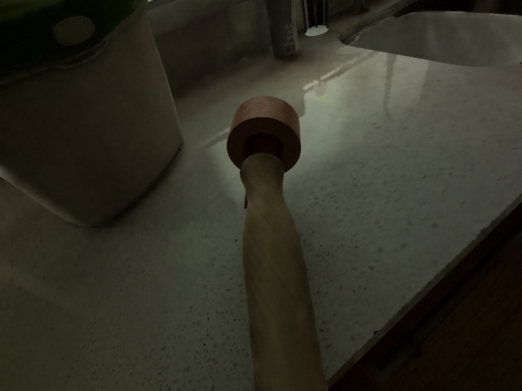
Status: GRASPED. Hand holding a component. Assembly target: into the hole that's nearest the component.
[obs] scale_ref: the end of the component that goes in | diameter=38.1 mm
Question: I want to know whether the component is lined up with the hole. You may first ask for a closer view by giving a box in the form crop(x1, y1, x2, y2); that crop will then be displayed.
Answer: crop(120, 121, 390, 391)
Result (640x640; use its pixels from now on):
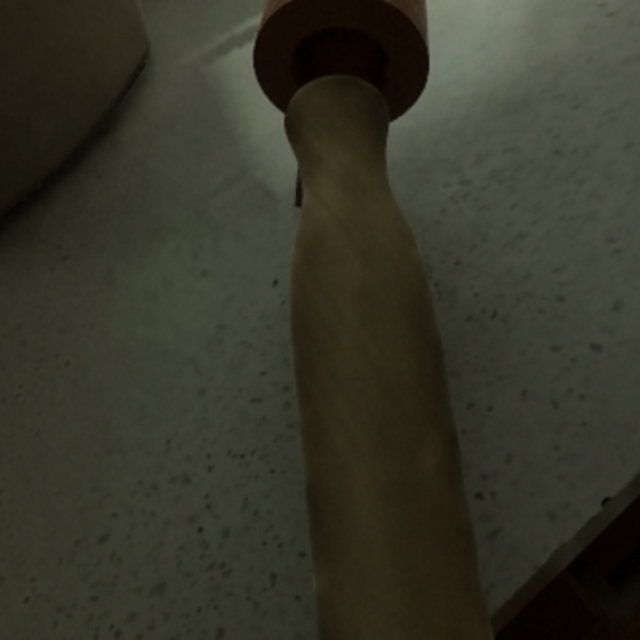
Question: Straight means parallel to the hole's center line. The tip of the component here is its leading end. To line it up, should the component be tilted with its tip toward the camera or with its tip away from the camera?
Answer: Tilt it 3° with its tip toward the camera.
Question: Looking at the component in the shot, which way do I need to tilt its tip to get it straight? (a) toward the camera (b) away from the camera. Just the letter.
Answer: a
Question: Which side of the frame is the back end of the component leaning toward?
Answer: Right
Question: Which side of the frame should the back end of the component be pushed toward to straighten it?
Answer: Left
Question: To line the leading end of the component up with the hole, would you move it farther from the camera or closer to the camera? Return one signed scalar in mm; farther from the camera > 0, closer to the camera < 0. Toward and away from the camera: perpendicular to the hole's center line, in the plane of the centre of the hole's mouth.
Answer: -2.4
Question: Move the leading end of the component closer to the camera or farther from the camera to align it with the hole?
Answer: Closer
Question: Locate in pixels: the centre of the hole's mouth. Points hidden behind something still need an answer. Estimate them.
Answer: (340, 69)
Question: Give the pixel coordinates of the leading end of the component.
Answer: (335, 110)
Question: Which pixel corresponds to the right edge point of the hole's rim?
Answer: (390, 75)
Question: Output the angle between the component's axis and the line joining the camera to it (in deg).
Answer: 40°
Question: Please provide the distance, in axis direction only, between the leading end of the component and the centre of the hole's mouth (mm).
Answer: 21.4 mm
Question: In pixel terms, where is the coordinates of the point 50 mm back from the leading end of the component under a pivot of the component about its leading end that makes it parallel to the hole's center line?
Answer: (324, 216)
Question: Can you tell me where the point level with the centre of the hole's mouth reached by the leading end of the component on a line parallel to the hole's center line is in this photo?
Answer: (339, 74)
